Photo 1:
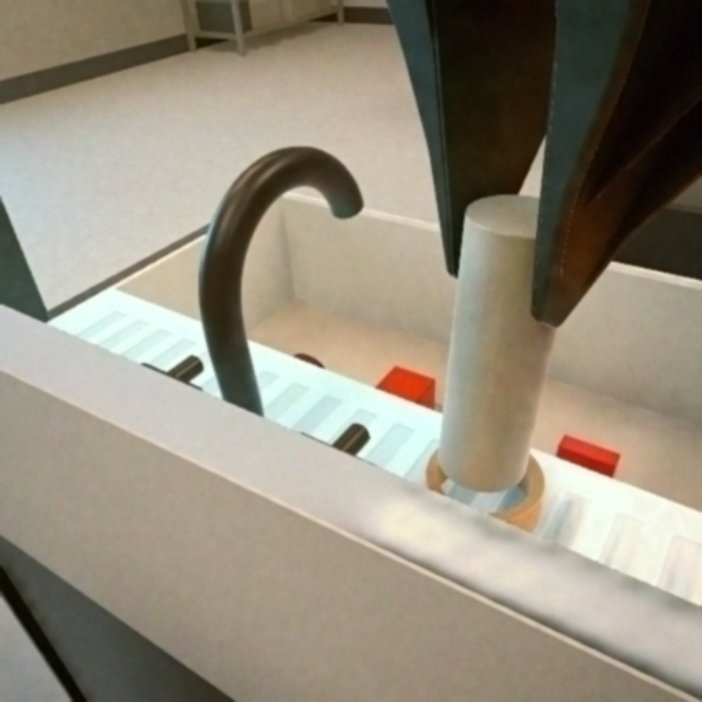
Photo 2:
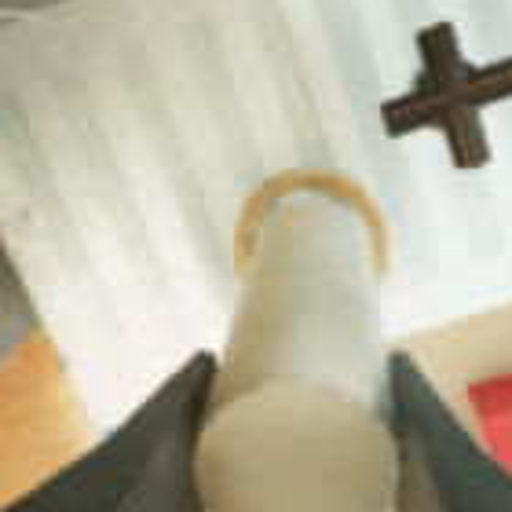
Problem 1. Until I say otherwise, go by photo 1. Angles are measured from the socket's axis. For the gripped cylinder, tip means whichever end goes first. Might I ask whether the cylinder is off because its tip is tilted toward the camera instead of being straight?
Yes

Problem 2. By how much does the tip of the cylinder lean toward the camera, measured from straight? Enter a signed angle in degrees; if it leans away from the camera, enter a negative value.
3°

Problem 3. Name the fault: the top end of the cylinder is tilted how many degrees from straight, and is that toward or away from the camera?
3 degrees away from the camera

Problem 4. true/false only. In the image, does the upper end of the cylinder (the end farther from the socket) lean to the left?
false

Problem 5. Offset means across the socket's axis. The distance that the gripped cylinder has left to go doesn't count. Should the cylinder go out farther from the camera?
Yes

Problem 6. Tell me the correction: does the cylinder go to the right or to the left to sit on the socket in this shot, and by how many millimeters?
To the right, 1 millimeter

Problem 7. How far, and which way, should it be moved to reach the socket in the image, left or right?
1 mm right

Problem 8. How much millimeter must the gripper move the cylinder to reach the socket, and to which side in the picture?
1 mm to the right
